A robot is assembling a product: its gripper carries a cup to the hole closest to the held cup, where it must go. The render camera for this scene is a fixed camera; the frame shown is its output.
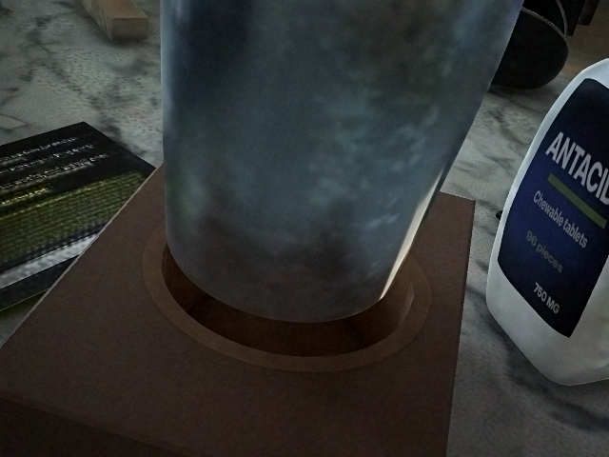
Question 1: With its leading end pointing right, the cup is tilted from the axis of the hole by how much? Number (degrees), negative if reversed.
-0.9
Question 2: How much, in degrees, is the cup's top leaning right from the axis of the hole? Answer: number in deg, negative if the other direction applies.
0.9
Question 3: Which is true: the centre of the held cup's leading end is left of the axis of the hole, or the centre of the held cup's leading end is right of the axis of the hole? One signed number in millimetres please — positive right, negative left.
-2.5
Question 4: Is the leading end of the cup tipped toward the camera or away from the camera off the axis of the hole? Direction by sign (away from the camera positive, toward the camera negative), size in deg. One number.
1.3
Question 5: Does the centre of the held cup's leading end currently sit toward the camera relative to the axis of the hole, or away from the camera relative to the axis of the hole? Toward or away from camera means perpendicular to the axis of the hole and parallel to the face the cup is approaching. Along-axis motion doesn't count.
Toward
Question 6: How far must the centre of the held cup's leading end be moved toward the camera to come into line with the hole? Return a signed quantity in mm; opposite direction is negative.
-8.6
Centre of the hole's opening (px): (289, 268)
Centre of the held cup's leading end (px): (284, 249)
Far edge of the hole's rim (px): (301, 203)
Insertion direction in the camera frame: [-0.16, 0.82, 0.54]
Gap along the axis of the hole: 12.3 mm
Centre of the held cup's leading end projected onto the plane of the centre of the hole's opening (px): (278, 284)
